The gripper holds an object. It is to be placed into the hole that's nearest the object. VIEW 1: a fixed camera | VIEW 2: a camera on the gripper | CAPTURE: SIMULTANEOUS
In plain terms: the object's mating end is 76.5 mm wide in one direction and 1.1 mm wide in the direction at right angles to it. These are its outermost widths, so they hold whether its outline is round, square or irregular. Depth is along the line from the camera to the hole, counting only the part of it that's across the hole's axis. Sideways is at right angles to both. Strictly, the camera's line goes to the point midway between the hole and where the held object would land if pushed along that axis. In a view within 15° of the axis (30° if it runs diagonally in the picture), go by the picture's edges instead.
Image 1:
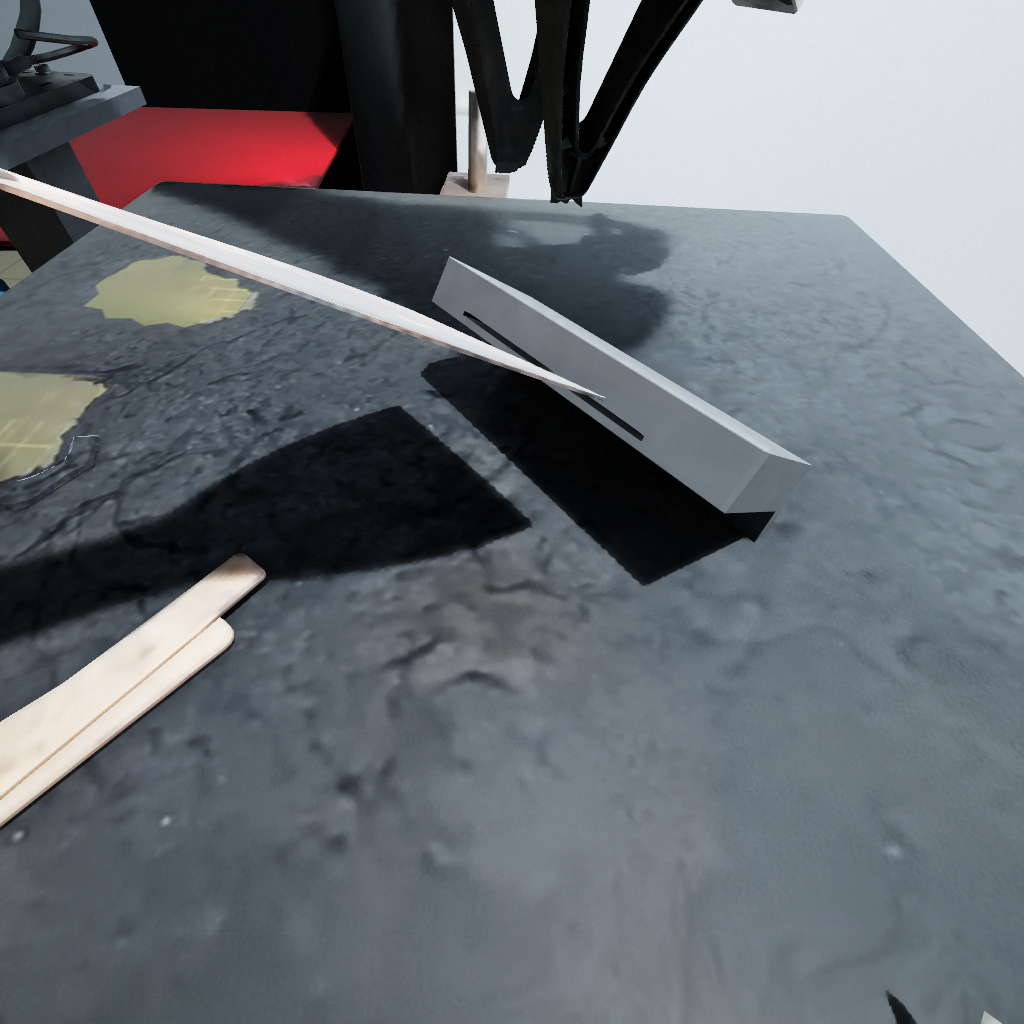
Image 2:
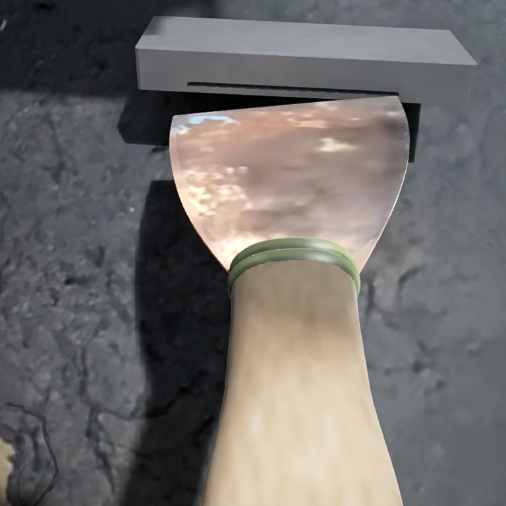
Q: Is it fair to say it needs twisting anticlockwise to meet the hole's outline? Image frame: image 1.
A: No
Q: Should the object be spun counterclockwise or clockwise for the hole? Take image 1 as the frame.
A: Clockwise
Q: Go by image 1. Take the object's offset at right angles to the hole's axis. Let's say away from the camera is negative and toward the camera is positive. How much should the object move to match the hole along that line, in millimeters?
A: +3.4 mm
